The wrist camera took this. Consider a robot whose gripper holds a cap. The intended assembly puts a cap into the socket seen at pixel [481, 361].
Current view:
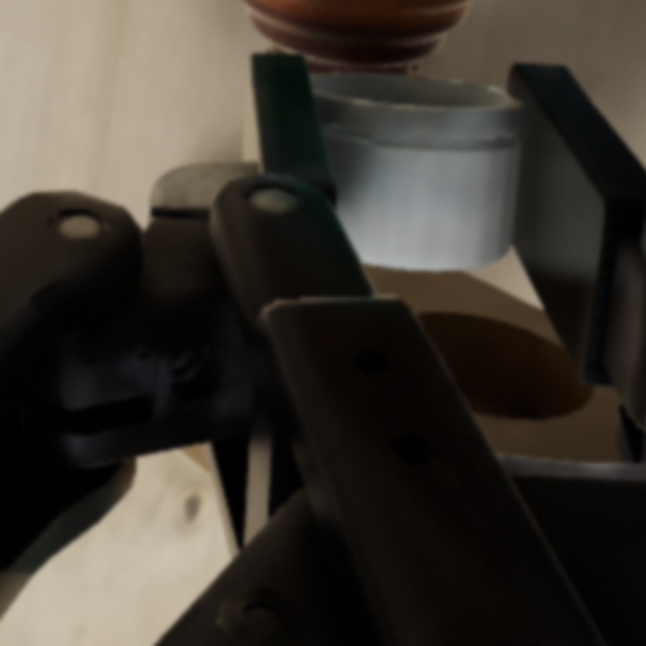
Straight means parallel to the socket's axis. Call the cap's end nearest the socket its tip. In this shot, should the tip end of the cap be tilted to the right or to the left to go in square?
It should be tilted to the left.

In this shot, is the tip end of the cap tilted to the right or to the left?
It's tilted to the right.

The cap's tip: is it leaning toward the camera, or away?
toward

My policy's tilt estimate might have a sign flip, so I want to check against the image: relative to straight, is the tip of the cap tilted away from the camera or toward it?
The tip is tilted toward the camera.

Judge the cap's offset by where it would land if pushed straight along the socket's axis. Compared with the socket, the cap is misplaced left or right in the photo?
Left

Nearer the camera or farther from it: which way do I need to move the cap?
Farther from it.

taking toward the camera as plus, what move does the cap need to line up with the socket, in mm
-19.9 mm
